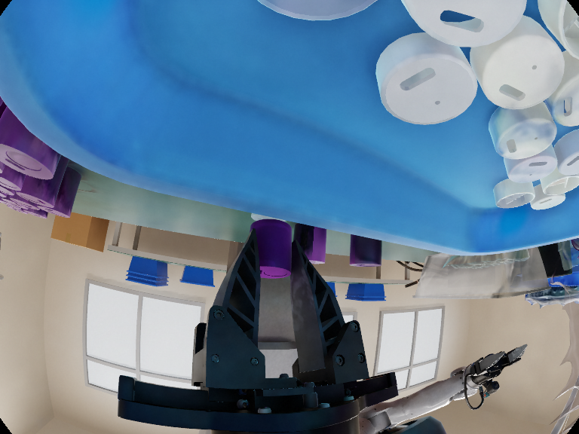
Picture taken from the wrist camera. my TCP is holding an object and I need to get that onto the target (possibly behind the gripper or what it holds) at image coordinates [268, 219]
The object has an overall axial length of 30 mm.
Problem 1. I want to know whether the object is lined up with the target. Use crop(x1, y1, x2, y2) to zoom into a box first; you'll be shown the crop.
crop(240, 180, 340, 280)
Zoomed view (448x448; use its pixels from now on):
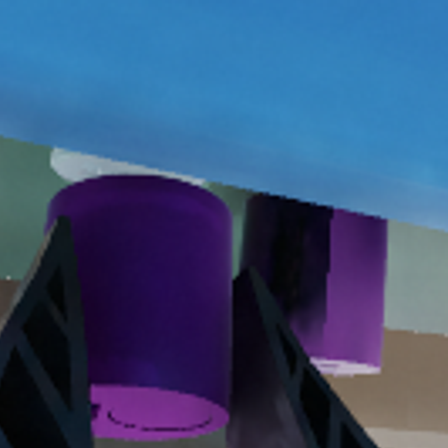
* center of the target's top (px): (127, 175)
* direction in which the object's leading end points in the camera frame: [0.02, -0.88, 0.48]
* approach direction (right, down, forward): [0.08, -0.96, 0.27]
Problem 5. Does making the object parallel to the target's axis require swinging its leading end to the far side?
no
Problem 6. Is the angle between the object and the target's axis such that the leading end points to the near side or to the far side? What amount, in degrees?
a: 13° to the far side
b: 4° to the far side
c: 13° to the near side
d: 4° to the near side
a
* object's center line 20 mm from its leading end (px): (132, 346)
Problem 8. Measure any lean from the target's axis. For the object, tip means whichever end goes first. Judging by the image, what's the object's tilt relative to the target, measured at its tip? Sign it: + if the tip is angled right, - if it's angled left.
-2°
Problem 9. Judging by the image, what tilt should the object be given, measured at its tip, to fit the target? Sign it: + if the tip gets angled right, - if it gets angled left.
2°
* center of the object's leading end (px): (139, 216)
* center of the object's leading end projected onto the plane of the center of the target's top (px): (144, 177)
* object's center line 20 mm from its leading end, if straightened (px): (126, 352)
